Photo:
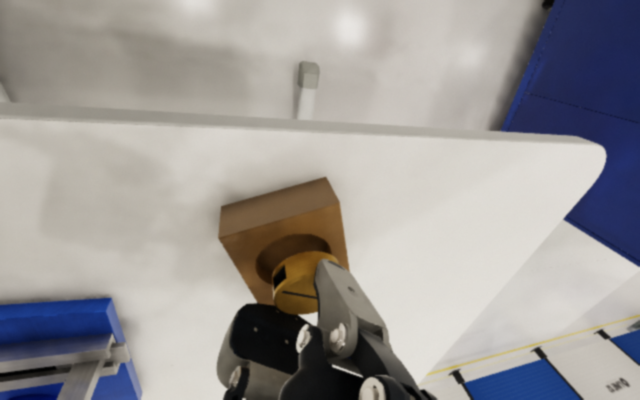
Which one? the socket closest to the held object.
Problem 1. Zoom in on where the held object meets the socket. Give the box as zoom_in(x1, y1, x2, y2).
zoom_in(230, 160, 420, 350)
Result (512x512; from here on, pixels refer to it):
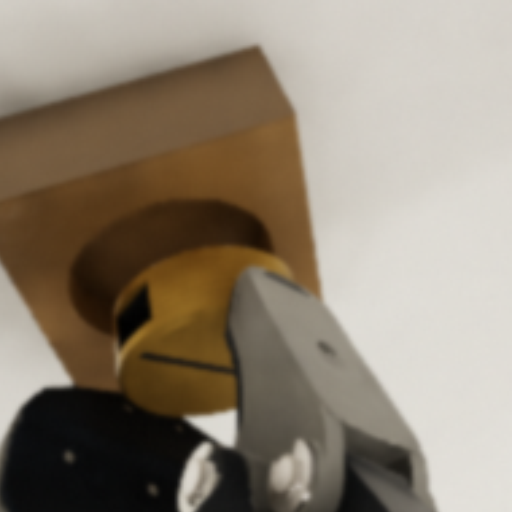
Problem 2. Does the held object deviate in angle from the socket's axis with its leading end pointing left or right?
right
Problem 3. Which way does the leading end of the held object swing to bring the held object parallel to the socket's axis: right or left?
left
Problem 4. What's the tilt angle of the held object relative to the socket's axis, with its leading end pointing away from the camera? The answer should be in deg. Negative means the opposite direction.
-3.4
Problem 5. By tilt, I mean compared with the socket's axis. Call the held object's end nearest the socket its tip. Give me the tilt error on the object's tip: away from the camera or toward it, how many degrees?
Toward the camera, 3.4°
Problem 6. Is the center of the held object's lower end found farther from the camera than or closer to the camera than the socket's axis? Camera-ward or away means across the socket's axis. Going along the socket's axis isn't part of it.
farther
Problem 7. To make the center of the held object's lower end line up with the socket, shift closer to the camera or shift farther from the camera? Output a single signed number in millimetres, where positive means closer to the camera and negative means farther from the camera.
+4
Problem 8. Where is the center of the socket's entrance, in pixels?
(174,275)
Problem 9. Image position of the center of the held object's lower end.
(205,301)
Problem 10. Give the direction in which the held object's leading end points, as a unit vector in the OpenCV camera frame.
[-0.21, -0.63, 0.75]
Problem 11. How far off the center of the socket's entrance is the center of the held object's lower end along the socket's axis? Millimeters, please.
6 mm
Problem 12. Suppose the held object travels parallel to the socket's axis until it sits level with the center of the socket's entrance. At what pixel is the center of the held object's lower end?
(199,279)
